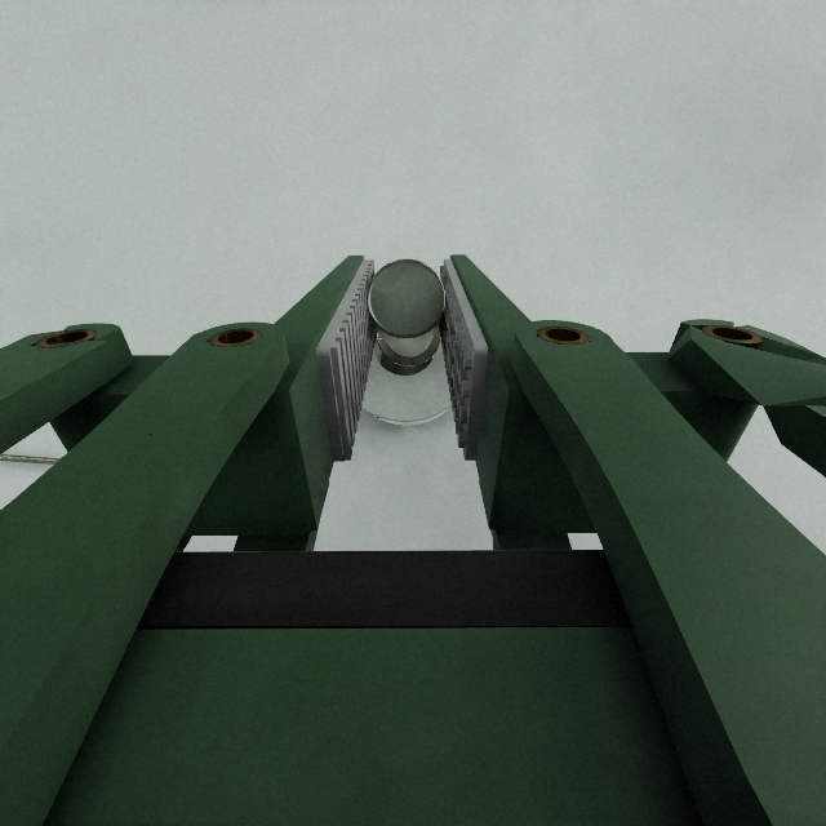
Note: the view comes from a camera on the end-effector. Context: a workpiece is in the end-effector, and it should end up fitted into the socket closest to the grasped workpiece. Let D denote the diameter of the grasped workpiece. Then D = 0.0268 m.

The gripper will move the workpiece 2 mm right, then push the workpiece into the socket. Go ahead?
No. That move goes the wrong way. Tilt the workpiece's upper end 7.7° up in the image, pivoting on its lower end. Move the workpiece 2 mm left. Then slide it straight in.

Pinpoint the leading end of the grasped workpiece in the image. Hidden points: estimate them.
(409, 333)

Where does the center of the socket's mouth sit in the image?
(404, 344)

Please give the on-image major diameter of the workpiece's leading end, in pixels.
66 px

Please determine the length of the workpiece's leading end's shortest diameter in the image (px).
64 px

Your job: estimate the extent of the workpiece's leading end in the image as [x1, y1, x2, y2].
[376, 300, 441, 366]

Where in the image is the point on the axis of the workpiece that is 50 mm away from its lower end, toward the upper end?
(407, 310)

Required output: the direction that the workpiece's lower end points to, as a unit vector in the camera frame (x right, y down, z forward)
[0.00, -0.07, 1.00]

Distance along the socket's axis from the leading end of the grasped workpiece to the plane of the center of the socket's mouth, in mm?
Can't tell exactly when looking along the axis: roughly 5 to 24 mm. A look from the side would settle it.

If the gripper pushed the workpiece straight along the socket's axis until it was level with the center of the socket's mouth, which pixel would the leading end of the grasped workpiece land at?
(409, 344)
